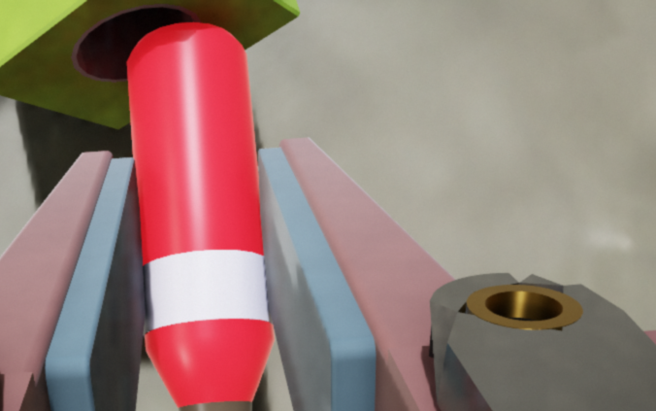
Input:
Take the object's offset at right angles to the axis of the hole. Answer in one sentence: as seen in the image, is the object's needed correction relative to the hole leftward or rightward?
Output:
Its needed correction is leftward.
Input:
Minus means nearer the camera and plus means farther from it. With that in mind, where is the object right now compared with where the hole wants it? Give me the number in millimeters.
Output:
+0.7 mm
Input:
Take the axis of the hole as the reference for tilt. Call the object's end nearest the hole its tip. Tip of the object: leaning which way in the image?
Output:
Right
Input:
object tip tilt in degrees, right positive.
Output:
12
